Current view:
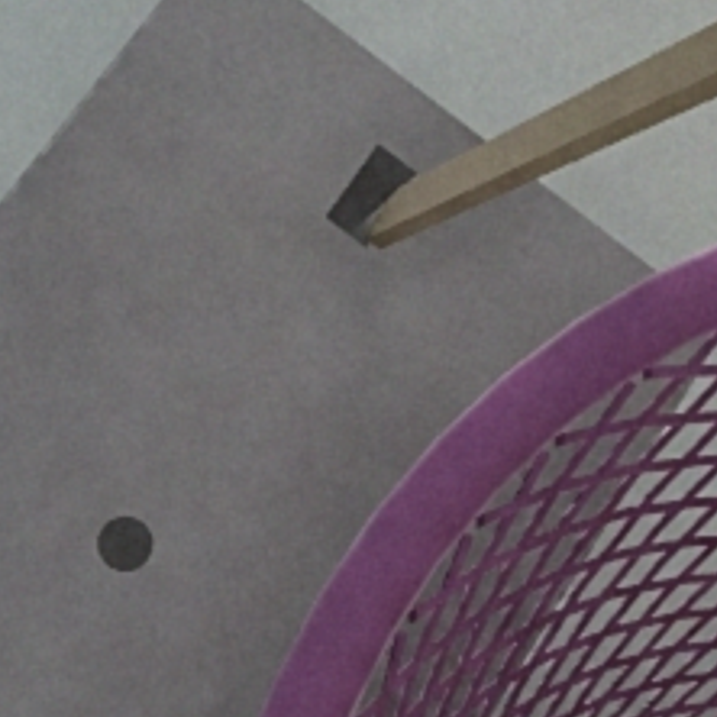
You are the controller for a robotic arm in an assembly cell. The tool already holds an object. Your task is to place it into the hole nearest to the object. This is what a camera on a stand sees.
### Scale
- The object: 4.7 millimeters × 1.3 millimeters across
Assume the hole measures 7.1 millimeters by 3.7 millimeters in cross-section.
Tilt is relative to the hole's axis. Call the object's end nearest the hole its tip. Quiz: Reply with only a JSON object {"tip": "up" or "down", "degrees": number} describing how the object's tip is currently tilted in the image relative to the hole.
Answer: {"tip": "up", "degrees": 6}
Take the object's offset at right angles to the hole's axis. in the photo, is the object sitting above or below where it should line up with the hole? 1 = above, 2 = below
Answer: 2
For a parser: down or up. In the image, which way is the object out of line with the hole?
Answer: down
